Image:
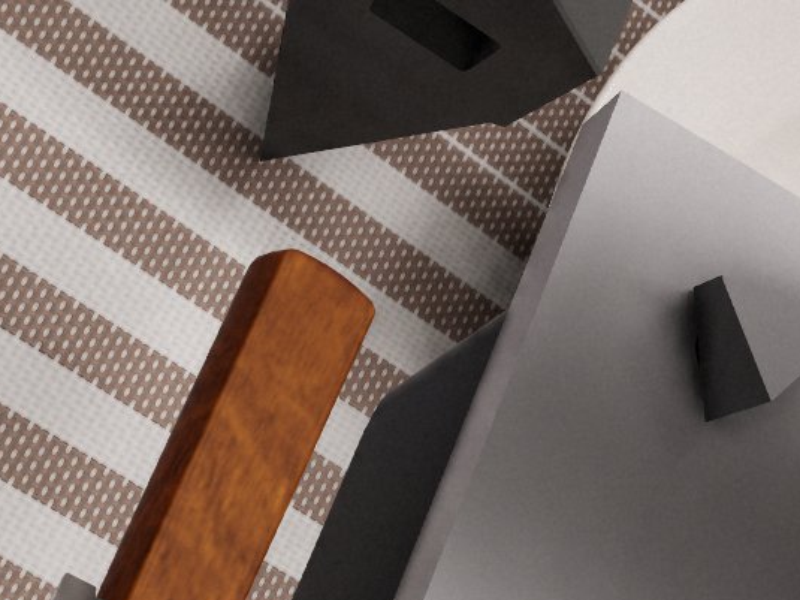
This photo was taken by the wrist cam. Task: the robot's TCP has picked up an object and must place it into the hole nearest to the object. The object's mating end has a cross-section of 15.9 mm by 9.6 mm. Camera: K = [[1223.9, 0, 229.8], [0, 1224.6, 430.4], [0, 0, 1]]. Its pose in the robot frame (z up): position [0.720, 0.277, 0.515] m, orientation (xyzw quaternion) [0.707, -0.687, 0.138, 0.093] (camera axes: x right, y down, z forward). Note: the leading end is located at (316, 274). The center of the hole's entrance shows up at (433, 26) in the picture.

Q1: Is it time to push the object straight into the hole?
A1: No. Tilt the object's tail end 4° away from the camera, pivoting on its leading end. Roll it 3° counterclockwise, as seen from its tail end. Then guide it straight in.
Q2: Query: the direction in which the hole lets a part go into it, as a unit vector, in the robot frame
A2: [0.91, -0.42, 0.00]
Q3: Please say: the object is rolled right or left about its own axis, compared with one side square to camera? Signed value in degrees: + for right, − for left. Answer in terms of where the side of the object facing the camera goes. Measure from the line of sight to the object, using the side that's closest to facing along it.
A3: 19
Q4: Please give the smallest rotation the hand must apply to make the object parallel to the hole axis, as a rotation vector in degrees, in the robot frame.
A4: [-1, -3, 1]
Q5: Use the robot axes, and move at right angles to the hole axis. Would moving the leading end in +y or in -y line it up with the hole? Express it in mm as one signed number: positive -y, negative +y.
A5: 0.3
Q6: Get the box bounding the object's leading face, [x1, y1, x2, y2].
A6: [258, 241, 378, 308]
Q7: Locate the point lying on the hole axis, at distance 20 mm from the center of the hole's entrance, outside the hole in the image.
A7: (374, 152)
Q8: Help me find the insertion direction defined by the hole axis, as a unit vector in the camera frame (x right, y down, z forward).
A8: [0.41, -0.89, 0.20]
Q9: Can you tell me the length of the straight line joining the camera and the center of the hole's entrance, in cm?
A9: 17.6 cm
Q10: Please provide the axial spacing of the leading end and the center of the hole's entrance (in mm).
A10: 38.7
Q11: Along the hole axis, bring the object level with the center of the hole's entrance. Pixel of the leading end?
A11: (432, 24)
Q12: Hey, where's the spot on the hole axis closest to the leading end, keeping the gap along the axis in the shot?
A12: (317, 275)
